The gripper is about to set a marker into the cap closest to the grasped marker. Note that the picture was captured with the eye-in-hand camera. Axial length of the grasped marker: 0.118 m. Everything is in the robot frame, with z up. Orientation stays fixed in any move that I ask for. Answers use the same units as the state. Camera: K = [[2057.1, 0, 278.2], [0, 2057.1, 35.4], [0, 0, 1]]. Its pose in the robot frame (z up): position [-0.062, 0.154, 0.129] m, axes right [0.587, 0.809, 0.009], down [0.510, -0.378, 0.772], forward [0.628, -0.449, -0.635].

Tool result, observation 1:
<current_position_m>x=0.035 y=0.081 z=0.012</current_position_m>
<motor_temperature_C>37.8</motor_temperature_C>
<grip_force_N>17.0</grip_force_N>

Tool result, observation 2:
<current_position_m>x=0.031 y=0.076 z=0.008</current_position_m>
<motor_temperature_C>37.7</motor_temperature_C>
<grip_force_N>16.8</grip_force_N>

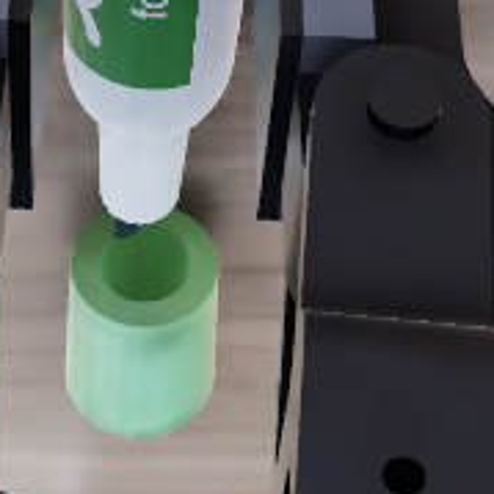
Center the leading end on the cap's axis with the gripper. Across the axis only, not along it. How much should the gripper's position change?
x=0.001 y=0.001 z=0.002
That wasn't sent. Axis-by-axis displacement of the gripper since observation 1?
x=-0.004 y=-0.005 z=-0.004
